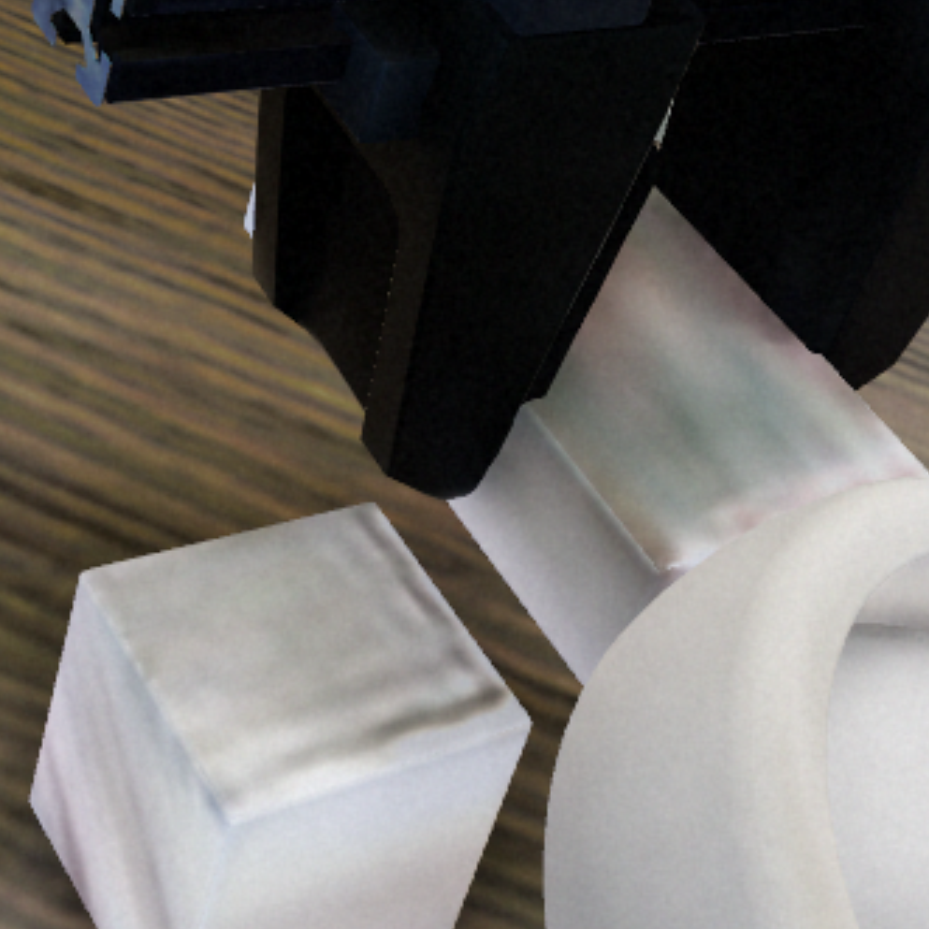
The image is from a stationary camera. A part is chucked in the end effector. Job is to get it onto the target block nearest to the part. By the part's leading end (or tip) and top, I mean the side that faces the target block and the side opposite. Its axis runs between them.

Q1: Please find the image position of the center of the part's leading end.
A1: (550, 419)
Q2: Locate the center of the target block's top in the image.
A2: (309, 644)
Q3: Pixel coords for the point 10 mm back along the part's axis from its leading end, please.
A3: (583, 328)
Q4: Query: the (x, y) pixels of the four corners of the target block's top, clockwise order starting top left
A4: (73, 564), (376, 493), (543, 723), (230, 823)
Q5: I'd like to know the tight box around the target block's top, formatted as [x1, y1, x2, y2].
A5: [73, 493, 543, 823]
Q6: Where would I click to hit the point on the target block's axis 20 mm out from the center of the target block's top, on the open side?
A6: (363, 465)
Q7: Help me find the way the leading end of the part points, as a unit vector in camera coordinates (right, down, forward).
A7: [-0.32, 0.78, 0.53]
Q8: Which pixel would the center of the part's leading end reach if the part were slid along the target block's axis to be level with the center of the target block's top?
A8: (497, 570)
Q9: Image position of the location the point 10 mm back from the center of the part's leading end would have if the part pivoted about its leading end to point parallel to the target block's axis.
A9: (582, 328)
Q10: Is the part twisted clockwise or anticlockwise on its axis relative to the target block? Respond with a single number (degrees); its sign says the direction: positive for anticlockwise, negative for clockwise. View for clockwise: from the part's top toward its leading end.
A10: 0
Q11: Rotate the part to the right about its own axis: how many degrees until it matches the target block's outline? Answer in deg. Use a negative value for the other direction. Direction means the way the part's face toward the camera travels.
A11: 0
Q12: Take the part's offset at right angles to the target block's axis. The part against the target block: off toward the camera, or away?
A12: away
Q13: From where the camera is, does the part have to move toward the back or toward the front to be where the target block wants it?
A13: front
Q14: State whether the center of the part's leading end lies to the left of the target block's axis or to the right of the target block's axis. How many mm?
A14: 13.1 mm right
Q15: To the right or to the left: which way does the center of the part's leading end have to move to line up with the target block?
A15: Left
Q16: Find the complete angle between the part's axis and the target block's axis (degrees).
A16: 0
